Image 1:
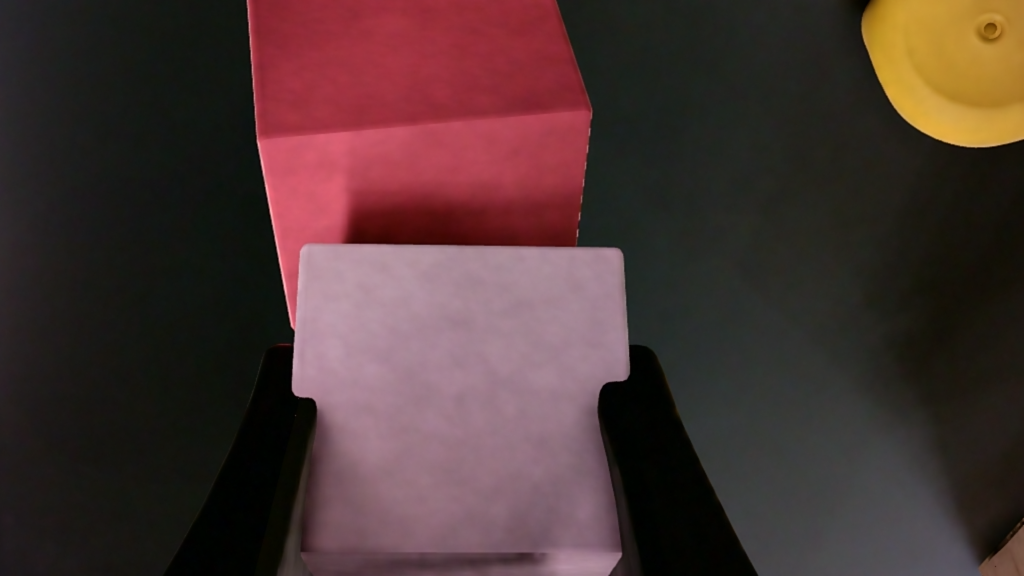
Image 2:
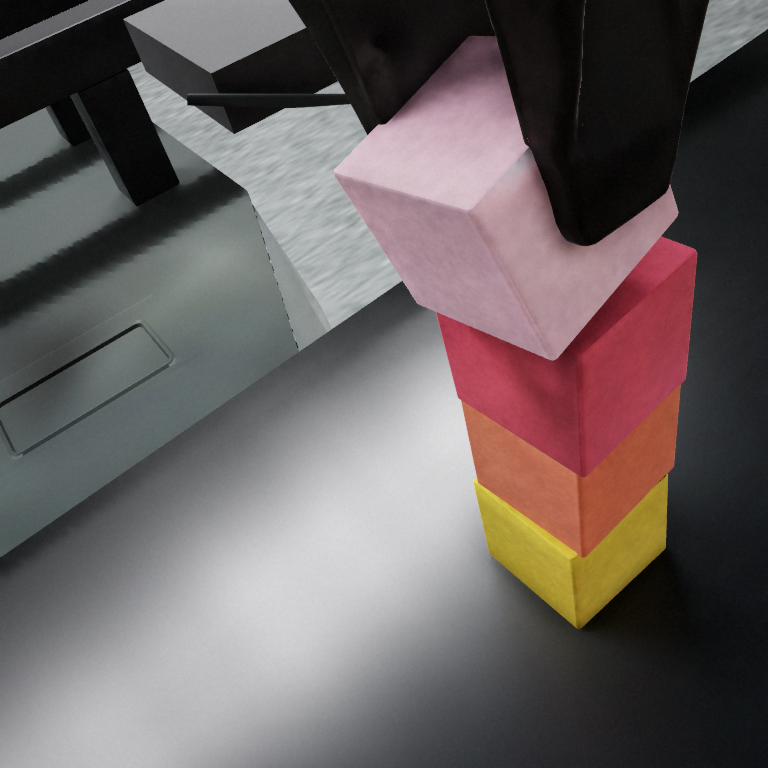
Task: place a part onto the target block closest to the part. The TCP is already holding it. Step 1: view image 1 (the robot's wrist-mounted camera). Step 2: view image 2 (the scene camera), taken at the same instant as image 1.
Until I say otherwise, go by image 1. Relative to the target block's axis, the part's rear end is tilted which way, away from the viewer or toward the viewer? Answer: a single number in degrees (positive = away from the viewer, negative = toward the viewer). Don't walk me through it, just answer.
13

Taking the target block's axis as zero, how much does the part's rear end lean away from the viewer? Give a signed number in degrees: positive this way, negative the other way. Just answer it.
13

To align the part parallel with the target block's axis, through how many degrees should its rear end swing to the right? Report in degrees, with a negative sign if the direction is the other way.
10

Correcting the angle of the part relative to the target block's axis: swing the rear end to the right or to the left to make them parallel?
right

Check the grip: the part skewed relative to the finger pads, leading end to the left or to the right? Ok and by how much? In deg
0°

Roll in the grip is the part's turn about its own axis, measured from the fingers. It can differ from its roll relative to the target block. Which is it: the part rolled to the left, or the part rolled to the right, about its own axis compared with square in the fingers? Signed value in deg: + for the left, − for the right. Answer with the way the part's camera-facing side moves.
-1

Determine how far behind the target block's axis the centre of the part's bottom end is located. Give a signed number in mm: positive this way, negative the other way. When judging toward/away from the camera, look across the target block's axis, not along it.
7

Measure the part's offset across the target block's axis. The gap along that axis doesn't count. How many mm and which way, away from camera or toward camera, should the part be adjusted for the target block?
7 mm toward the camera.
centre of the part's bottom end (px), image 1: (459, 306)
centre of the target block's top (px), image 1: (432, 231)
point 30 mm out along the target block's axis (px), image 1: (470, 448)
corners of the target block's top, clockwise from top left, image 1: (254, 139), (597, 106), (572, 303), (291, 336)
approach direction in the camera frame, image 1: [-0.17, -0.78, 0.60]
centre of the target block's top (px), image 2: (558, 265)
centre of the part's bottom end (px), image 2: (540, 263)
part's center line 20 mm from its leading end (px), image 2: (498, 178)
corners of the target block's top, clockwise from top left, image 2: (425, 281), (546, 190), (702, 248), (574, 360)
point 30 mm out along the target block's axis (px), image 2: (547, 120)
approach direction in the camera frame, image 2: [0.21, 0.69, 0.69]
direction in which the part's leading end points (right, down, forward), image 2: [0.47, 0.59, 0.66]
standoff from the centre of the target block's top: 6 mm
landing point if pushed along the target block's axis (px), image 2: (543, 290)
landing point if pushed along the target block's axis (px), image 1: (451, 266)

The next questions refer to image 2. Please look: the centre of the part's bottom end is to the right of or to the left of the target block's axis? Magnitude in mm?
left, 3 mm

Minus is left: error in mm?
-3 mm

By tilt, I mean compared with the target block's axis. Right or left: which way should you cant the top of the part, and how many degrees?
Right, 15 degrees

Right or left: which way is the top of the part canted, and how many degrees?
Left, 15 degrees
